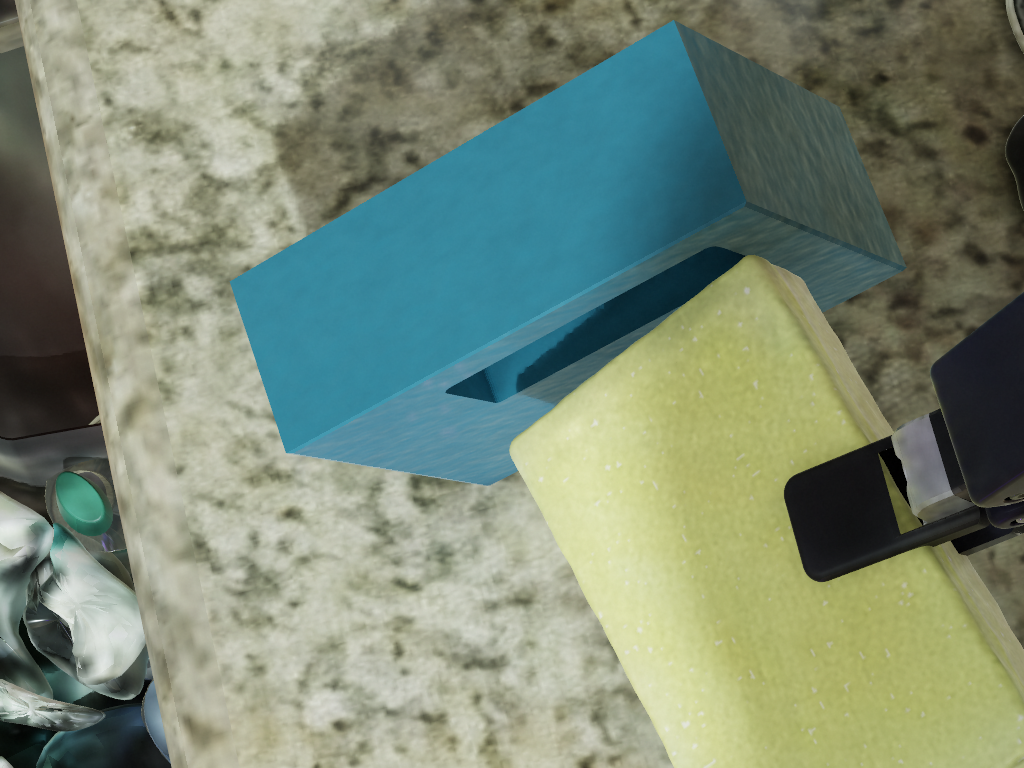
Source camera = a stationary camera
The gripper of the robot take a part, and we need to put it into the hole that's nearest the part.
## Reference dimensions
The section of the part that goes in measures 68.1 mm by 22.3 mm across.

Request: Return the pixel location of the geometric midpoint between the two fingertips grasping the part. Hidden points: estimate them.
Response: (826, 536)
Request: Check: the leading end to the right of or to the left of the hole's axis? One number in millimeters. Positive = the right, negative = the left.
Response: 7.5
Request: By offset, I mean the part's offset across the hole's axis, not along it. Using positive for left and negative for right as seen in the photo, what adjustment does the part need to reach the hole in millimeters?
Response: +7.5 mm
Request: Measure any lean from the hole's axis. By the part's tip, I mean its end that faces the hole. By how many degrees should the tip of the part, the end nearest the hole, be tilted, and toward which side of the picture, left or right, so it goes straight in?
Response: 8° to the right
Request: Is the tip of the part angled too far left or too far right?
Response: Too far left
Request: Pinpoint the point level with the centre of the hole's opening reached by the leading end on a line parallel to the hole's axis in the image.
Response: (629, 304)
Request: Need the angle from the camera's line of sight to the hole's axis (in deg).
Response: 72
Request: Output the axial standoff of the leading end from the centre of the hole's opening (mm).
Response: 12.0
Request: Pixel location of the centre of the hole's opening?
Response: (600, 327)
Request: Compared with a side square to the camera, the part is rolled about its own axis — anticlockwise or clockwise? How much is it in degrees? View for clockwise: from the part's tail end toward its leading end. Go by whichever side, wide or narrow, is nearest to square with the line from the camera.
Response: 19° anticlockwise
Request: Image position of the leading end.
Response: (649, 356)
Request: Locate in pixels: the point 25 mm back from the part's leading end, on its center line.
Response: (703, 452)
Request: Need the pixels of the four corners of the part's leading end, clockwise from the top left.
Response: (502, 439), (749, 247), (797, 271), (555, 457)
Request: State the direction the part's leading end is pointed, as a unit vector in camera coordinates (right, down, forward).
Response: [-0.42, -0.79, 0.45]
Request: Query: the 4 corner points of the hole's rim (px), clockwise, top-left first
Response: (440, 391), (713, 243), (762, 262), (497, 404)
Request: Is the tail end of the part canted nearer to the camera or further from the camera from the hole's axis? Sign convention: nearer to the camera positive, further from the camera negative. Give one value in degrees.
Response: 9
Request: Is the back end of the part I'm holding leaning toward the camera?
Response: Yes.
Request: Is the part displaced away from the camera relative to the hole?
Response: No
